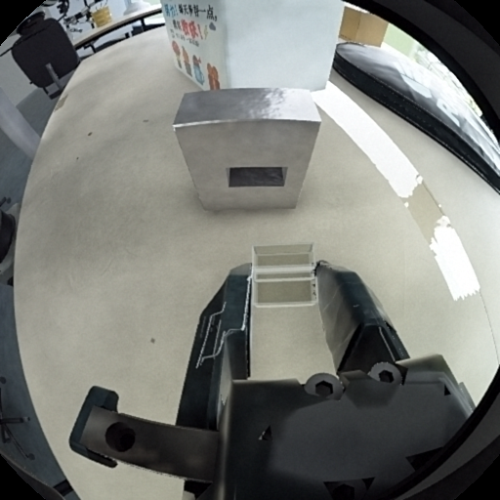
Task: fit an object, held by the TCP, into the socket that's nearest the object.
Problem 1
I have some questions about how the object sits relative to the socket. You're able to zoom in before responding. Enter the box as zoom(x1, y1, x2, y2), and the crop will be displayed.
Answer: zoom(140, 110, 360, 330)
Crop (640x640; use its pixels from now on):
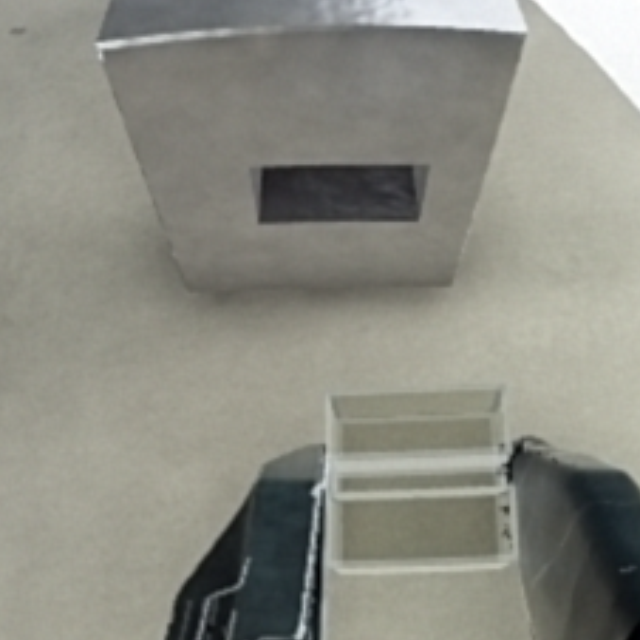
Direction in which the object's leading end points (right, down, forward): [0.00, -0.95, 0.32]
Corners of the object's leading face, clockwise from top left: [325, 390], [505, 382], [494, 412], [336, 419]
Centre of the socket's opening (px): [339, 194]
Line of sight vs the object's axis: 71°
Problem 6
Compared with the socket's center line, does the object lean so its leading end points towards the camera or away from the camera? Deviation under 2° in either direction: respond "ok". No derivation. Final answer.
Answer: ok
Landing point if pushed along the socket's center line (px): [401, 229]
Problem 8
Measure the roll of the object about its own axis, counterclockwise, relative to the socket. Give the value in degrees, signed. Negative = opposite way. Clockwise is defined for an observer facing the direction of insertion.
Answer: 7
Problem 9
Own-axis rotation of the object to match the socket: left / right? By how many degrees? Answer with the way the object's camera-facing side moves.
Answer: Right, 7°
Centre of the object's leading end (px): [415, 402]
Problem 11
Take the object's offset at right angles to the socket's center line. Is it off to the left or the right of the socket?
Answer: right
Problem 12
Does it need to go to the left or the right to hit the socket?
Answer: left
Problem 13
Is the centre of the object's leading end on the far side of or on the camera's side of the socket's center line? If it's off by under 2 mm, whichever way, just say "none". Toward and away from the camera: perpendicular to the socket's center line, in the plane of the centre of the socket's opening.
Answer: Far side
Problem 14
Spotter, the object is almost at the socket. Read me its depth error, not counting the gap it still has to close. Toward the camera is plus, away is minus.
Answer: -12 mm
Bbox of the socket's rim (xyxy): [249, 164, 430, 224]
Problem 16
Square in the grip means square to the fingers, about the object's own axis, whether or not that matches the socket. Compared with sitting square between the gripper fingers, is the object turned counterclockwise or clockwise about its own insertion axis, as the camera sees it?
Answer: Counterclockwise
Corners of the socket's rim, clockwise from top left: [249, 167], [430, 164], [419, 221], [258, 224]
